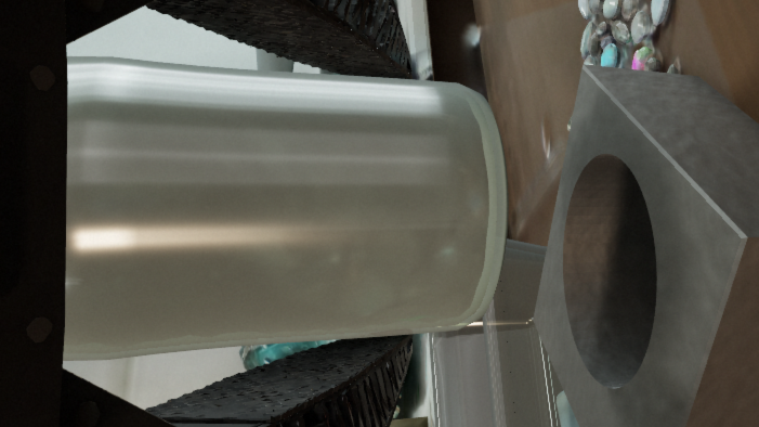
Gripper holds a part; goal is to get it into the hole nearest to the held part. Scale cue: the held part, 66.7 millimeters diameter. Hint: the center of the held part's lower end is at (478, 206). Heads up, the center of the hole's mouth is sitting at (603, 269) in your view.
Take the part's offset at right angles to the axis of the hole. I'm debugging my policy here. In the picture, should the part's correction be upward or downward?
Downward
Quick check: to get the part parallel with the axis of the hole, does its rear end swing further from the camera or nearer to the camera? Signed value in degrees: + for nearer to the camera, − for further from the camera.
-1
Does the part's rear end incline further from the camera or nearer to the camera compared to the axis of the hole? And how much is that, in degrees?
1° nearer
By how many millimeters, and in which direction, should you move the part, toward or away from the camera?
7.0 mm toward the camera
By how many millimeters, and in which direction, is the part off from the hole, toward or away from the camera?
7.0 mm away from the camera
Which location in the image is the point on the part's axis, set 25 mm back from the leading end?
(381, 206)
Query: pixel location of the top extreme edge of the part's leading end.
(477, 98)
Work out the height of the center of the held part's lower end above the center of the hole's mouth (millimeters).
34.0
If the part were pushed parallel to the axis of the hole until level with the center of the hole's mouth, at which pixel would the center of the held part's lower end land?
(592, 205)
